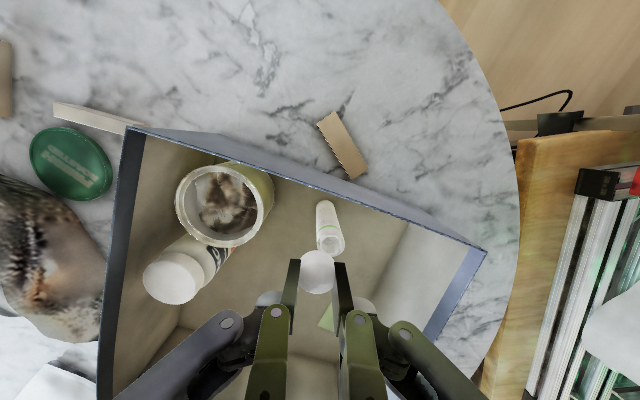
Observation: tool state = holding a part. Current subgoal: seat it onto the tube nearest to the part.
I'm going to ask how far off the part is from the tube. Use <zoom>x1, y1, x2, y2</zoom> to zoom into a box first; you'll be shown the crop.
<zoom>270, 200, 370, 300</zoom>
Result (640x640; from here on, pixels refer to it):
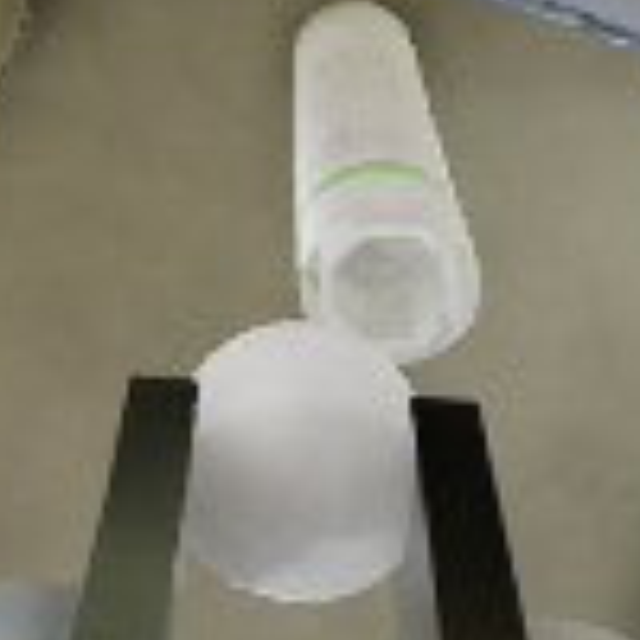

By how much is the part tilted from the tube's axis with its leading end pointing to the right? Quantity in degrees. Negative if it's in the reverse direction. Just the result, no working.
-1

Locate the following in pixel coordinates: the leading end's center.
(299, 420)

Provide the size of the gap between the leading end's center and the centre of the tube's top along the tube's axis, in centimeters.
3.2 cm

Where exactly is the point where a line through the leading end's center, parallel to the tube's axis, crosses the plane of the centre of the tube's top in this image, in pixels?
(298, 271)

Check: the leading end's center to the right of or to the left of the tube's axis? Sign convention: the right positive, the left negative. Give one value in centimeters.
-1.2

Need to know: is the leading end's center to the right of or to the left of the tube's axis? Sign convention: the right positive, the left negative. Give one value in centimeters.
-1.2

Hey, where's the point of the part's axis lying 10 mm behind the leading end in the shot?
(301, 480)

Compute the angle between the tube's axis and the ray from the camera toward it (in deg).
30°

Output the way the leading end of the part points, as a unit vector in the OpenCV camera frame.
[-0.03, -0.27, 0.96]

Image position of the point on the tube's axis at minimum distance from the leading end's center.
(411, 441)

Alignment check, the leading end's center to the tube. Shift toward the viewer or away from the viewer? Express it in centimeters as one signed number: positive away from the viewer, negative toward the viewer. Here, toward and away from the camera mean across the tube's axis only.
0.4

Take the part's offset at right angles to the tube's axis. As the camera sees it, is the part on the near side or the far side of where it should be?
the near side

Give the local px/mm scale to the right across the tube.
7.6

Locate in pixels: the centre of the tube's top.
(390, 289)
